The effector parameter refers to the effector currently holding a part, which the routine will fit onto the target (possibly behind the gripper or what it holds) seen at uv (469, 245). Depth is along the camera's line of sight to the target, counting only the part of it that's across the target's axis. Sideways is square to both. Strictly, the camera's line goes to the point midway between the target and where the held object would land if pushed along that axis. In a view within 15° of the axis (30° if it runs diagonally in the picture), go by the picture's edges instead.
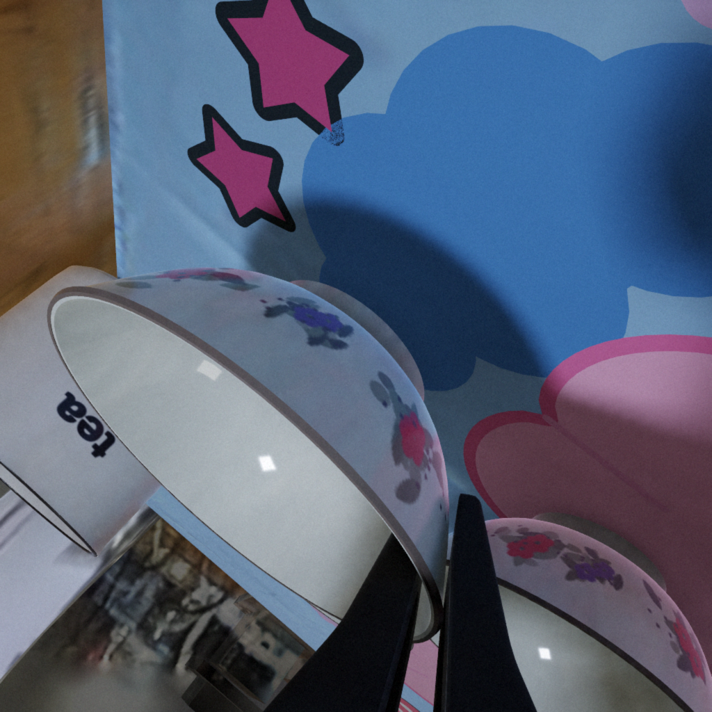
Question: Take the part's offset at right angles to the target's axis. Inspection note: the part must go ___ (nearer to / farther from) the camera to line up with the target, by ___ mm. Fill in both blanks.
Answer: Nearer to, 23.9 mm

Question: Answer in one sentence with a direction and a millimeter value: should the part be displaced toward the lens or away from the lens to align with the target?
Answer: It should be displaced 23.9 mm toward the lens.

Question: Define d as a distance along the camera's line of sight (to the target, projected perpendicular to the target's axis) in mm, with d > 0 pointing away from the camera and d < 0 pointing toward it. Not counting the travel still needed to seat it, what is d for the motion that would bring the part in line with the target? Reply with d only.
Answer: -23.9

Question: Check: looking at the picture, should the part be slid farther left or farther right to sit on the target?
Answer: Farther right
